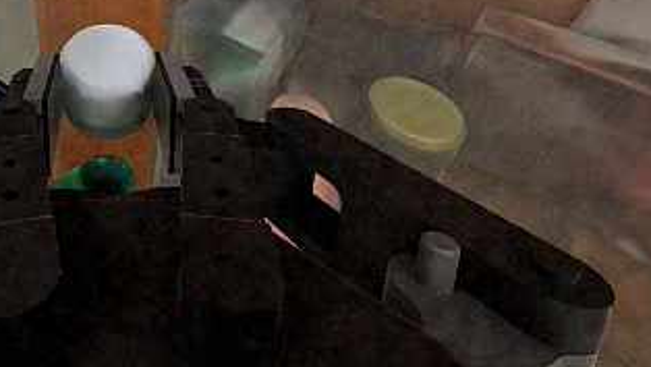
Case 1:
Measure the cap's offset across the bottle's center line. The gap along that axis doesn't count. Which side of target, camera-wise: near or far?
Far.
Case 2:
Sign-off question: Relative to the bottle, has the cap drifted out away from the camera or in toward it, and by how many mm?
Out away from the camera, 8.1 mm
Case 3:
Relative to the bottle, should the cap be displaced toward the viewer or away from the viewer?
Toward the viewer
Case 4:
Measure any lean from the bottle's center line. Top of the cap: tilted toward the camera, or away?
Toward
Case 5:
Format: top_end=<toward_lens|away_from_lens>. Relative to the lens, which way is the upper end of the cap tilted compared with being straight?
top_end=toward_lens
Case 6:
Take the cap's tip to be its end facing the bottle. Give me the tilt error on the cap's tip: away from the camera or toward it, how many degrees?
Away from the camera, 6°
